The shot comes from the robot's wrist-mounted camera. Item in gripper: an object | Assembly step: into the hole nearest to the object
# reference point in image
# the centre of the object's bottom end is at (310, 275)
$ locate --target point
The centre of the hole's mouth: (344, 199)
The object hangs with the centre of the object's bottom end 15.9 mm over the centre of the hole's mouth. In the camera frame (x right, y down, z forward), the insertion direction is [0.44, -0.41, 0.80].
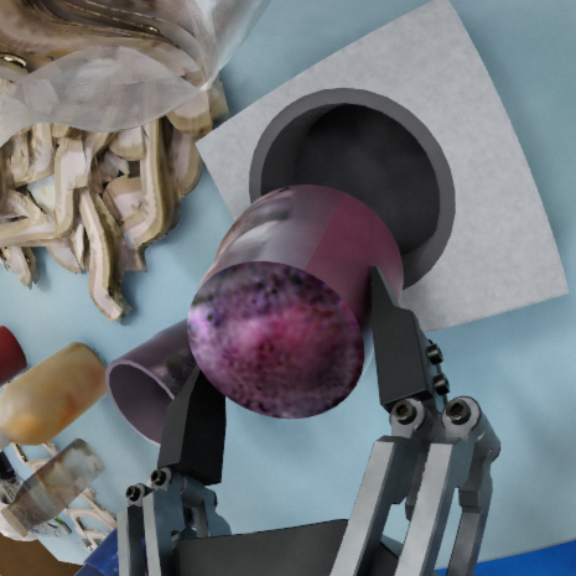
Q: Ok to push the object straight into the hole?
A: Not yet. Tilt the object's rear end 12 deg to the left, pivoting on its leading end. Move the object 0.009 m to the right and 0.033 m toward the top of the picture. Then push it straight in.
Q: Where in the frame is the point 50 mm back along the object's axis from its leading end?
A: (280, 331)
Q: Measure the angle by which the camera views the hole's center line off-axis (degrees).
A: 24 deg
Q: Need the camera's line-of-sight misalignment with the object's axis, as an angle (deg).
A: 26 deg
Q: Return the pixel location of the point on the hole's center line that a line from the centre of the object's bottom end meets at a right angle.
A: (331, 208)
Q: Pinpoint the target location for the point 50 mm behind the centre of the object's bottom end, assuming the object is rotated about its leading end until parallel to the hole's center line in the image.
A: (253, 329)
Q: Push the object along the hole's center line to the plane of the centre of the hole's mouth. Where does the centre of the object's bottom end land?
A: (323, 263)
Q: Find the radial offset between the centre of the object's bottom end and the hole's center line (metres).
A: 0.034 m
